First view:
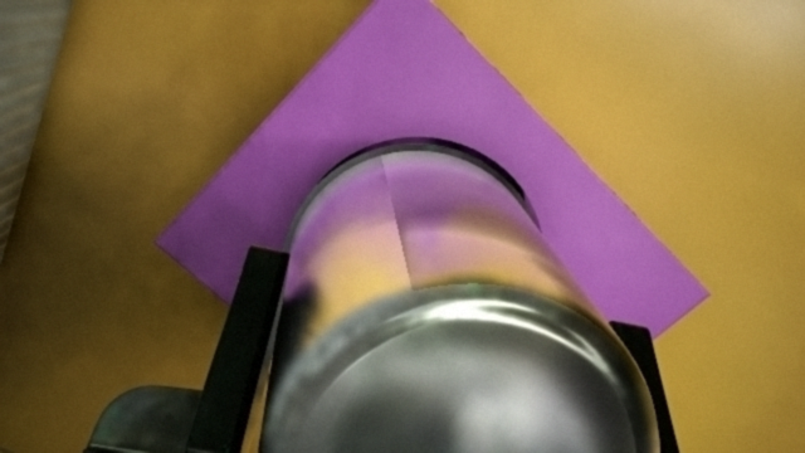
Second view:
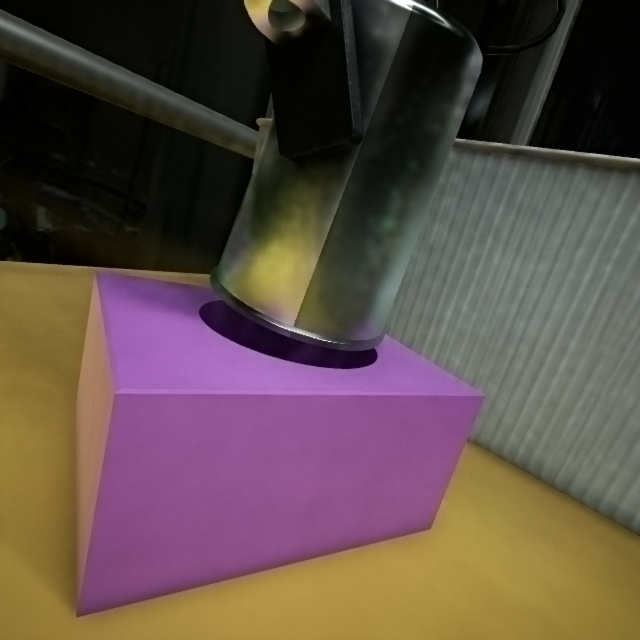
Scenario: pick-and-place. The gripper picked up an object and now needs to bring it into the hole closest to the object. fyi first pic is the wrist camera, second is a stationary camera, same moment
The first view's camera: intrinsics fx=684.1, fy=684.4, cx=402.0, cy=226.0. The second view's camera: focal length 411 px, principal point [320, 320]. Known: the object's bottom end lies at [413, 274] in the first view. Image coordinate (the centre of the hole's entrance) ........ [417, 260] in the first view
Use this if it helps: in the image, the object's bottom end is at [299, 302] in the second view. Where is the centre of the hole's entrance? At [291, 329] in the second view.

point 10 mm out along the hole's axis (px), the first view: [416, 275]
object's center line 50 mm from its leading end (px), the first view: [433, 352]
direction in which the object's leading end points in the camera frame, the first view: [-0.05, -0.22, 0.97]
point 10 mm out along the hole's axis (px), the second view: [297, 304]
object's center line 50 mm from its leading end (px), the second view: [350, 168]
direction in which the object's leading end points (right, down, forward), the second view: [-0.35, 0.87, 0.34]
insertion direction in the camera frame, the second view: [-0.27, 0.93, 0.24]
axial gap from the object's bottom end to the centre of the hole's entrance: 10.5 mm
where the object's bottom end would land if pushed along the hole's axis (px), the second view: [292, 329]
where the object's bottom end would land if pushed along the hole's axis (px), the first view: [414, 259]
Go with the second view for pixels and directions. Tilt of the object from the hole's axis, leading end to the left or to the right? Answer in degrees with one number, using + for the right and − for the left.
-5
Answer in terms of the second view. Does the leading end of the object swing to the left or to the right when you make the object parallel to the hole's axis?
right
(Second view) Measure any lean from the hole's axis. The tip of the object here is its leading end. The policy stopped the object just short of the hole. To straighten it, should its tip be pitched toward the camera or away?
Its tip should be pitched toward the camera.
